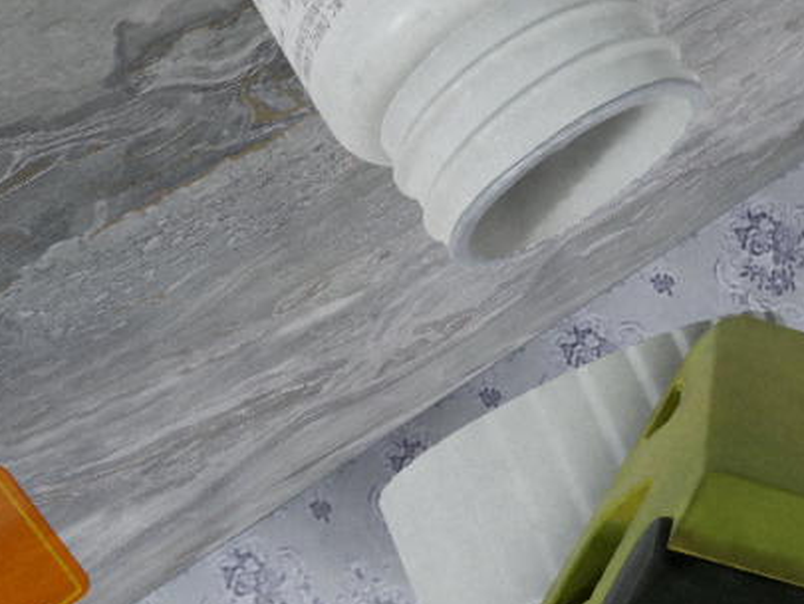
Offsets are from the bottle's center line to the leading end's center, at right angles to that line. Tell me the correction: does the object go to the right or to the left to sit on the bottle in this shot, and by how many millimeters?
To the right, 13 millimeters
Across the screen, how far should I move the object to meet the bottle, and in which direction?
13 mm to the right
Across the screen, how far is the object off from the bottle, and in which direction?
13 mm to the left
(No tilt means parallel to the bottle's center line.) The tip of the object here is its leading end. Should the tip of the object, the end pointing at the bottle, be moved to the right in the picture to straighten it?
No
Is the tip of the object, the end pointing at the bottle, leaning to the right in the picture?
Yes
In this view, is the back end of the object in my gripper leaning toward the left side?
Yes
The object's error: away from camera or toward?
Toward the camera.
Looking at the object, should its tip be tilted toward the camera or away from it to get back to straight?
toward
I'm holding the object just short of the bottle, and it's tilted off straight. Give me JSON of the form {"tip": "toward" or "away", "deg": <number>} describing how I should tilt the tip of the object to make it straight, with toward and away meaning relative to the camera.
{"tip": "toward", "deg": 4}
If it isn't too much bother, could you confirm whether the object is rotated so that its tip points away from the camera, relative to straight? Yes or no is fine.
Yes
